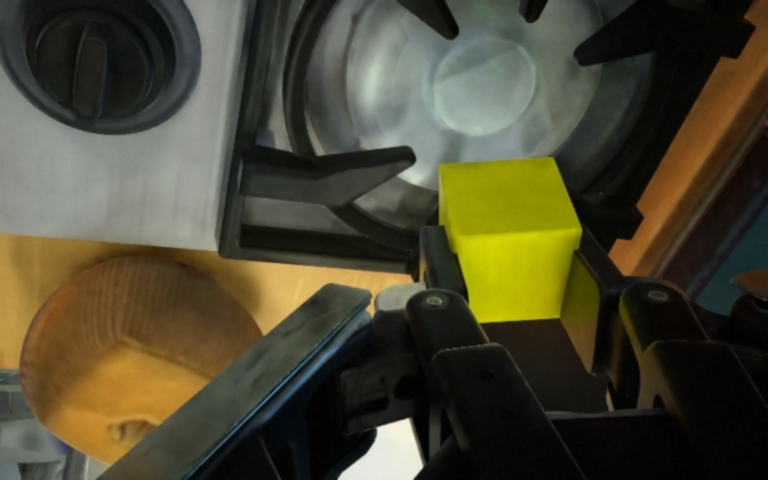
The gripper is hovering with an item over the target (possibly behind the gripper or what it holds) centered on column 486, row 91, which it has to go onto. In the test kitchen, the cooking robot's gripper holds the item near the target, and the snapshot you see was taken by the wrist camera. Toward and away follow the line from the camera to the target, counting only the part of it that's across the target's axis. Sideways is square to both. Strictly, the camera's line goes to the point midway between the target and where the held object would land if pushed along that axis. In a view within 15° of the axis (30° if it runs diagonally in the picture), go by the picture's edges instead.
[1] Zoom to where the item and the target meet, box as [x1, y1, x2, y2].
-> [240, 0, 650, 410]
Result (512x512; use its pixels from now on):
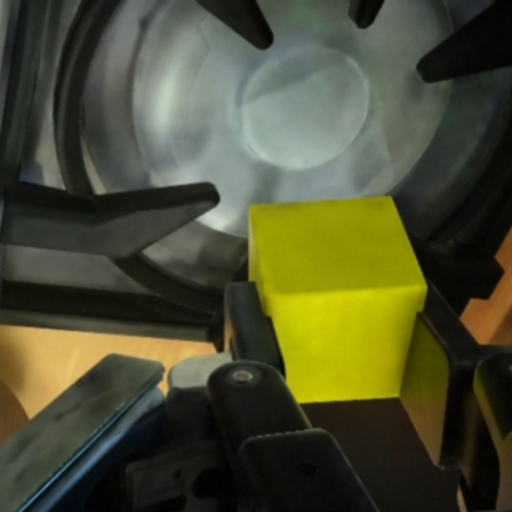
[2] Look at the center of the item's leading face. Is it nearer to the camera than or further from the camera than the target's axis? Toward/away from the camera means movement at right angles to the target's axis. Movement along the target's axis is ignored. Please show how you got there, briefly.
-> Leading end at (316, 255), target at (308, 114)
Gap along the axis ≈ 30.6 mm
Pushed straight on, it lands at (275, 184)
Its miss has a component of 40.8 px further from the camera
Scale that way ≈ 3.53 px/mm
Offset = 40.8 / 3.53 = 11.6 mm
=> Further
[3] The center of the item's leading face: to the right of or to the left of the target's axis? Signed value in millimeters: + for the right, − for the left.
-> -15.0
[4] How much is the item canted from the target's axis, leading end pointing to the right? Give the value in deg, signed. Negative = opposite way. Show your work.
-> Leading end at (316, 255)
20 mm back along its center line: (332, 317)
If it were straight, that would be at (348, 312)
The difference has a component of 16.5 px to the left
At about 5.13 px/mm, that's 16.5 / 5.13 = 3.2 mm
Its rear end leans asin(3.2 / 20) = 9° that way, so its leading end points to the right
=> 9
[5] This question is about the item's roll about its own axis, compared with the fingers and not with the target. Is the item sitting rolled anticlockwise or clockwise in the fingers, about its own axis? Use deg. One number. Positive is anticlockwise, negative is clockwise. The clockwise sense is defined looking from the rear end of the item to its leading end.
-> 2
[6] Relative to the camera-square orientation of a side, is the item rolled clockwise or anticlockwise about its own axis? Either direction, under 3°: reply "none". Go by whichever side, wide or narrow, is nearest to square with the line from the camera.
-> Clockwise
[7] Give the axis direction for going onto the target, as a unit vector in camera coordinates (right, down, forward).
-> [-0.19, -0.60, 0.77]
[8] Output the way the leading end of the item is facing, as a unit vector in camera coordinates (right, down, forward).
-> [-0.04, -0.66, 0.75]
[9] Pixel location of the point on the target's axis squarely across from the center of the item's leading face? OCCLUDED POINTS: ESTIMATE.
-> (355, 179)
